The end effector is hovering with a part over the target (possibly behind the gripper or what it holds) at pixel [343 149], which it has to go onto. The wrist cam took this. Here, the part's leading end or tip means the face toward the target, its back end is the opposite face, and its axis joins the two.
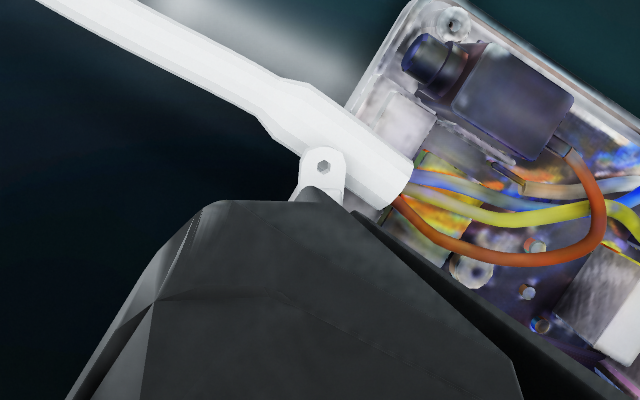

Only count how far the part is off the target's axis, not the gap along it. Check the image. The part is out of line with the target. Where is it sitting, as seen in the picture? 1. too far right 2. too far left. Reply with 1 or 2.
2
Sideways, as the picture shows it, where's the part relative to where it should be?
Too far left
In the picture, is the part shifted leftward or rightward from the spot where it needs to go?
It's shifted leftward.
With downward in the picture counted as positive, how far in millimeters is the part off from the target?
+9.3 mm
